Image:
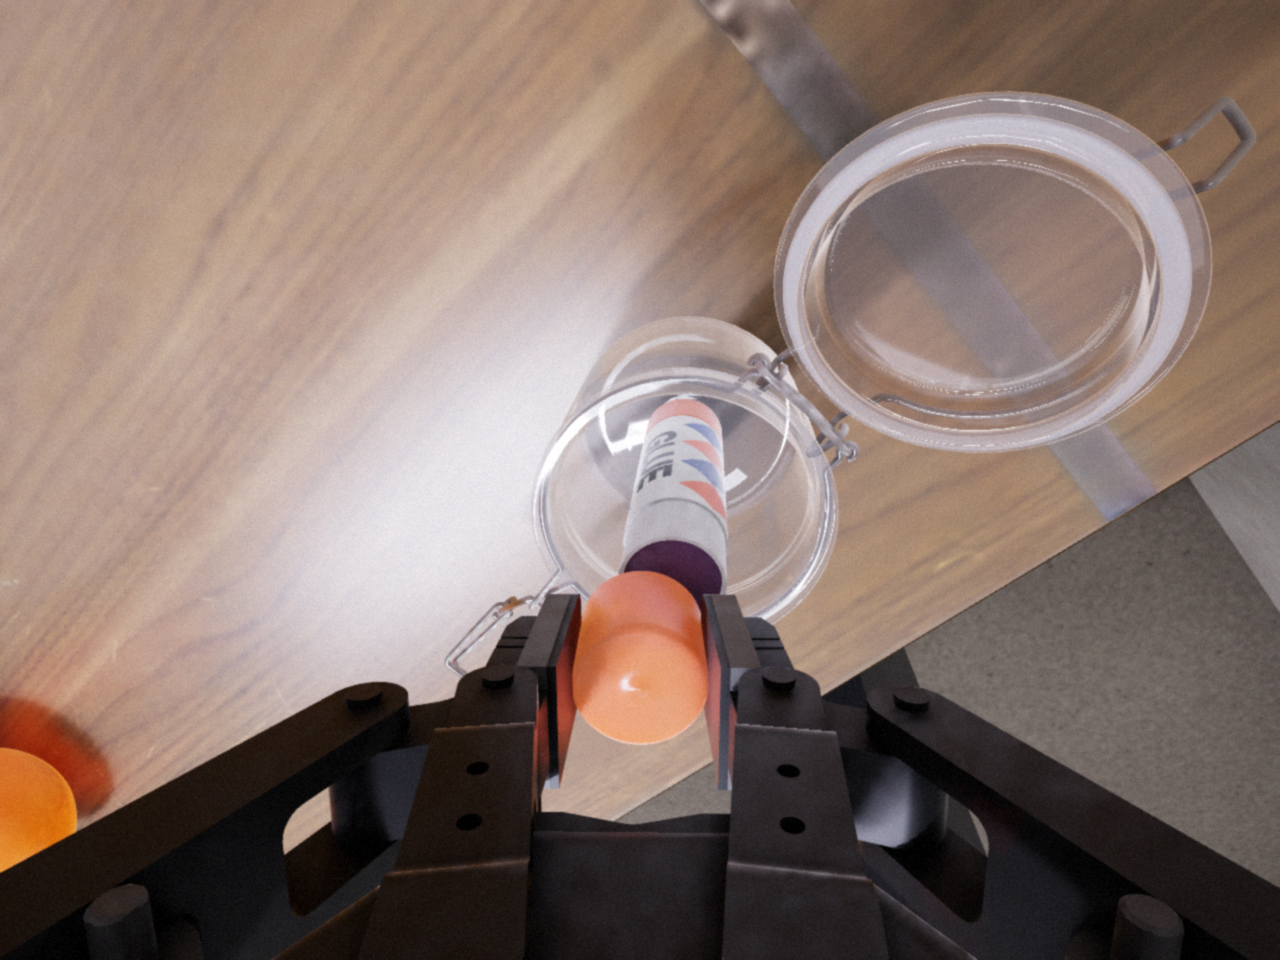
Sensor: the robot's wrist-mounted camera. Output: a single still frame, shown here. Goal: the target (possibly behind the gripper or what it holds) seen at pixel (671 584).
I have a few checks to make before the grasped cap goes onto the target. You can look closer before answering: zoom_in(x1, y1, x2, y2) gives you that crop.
zoom_in(470, 460, 780, 770)
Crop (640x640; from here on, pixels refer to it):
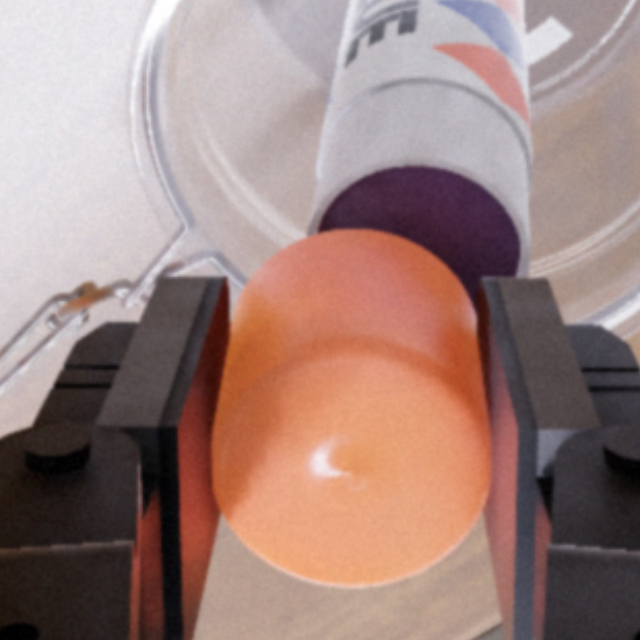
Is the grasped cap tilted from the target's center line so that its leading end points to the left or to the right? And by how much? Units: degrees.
3 deg left
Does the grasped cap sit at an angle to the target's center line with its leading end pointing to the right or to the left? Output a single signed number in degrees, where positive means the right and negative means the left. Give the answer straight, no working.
-3
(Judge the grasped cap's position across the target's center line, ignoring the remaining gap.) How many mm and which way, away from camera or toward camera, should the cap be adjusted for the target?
7.2 mm toward the camera.
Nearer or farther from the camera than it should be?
farther
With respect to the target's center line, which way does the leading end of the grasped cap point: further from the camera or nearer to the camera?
further
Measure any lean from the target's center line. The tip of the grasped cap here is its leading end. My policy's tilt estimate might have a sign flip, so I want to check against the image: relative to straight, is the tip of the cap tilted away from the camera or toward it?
The tip is tilted away from the camera.
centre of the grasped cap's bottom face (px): (354, 342)
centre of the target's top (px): (416, 257)
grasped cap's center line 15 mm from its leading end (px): (352, 416)
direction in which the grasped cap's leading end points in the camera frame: [0.01, -0.30, 0.96]
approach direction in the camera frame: [0.08, -0.41, 0.91]
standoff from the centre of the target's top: 7.1 mm
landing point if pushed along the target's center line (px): (359, 305)
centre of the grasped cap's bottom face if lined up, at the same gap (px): (414, 293)
